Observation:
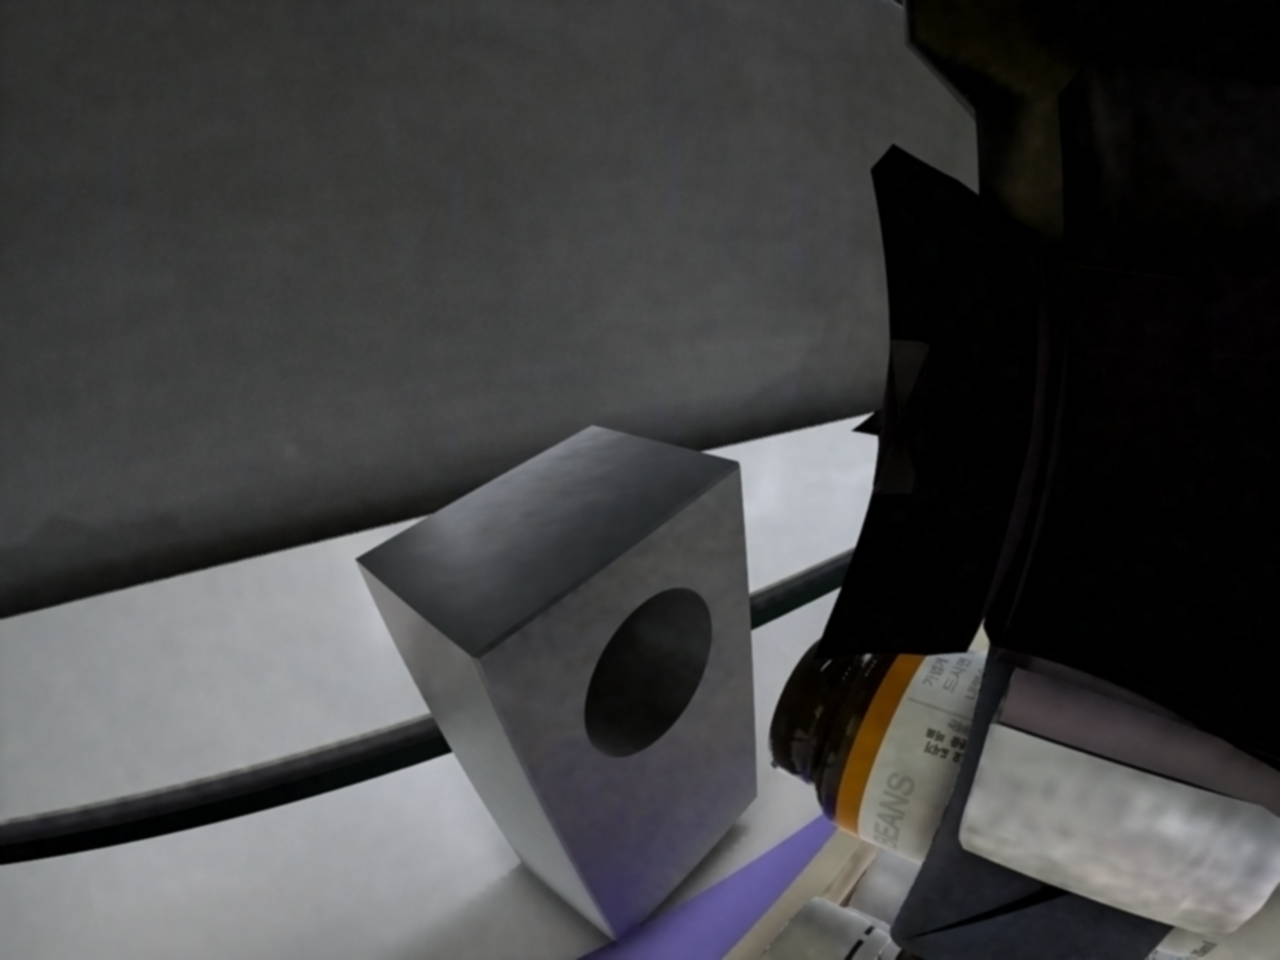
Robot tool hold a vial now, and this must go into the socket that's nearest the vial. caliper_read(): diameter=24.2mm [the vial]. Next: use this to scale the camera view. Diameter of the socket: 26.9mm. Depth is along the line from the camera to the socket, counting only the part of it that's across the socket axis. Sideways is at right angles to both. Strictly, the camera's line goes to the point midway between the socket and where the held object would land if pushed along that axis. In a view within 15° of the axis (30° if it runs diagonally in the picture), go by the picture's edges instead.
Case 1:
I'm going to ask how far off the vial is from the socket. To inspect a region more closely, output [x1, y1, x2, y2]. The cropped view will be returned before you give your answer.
[510, 290, 1080, 860]
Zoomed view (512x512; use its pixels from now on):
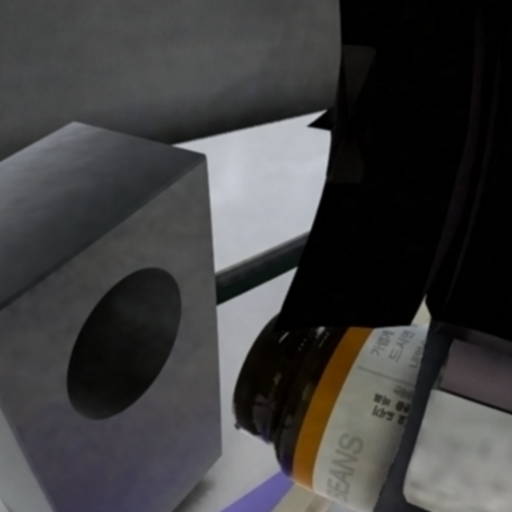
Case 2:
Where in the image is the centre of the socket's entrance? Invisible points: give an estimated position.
(129, 346)
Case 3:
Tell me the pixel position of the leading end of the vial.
(270, 371)
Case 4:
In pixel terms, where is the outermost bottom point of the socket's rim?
(89, 419)
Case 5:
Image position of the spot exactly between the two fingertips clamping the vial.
(489, 494)
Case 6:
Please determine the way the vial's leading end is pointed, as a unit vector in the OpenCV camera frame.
[-0.70, -0.16, 0.70]
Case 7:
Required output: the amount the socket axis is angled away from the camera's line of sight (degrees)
58 degrees
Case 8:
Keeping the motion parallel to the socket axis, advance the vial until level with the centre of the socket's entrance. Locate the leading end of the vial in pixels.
(140, 310)
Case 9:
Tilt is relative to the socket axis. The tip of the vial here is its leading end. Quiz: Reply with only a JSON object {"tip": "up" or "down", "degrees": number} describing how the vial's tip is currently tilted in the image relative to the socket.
{"tip": "down", "degrees": 2}
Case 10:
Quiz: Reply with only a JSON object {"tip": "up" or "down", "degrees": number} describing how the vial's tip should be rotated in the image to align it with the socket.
{"tip": "up", "degrees": 2}
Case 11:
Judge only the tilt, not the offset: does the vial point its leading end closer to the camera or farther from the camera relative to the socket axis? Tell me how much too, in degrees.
Farther, 5 degrees
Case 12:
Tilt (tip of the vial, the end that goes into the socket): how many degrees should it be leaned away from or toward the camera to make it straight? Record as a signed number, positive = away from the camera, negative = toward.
-5°
